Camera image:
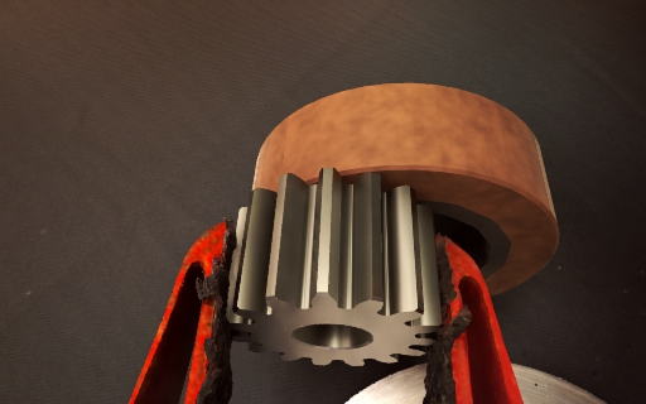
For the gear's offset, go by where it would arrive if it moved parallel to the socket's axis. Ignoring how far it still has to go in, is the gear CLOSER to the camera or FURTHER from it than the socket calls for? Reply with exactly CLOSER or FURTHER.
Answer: CLOSER
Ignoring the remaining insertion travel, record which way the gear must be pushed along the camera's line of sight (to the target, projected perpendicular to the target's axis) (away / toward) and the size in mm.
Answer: Away, 17 mm
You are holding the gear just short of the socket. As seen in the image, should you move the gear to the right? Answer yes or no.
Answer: Yes
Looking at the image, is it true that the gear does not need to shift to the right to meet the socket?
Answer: No
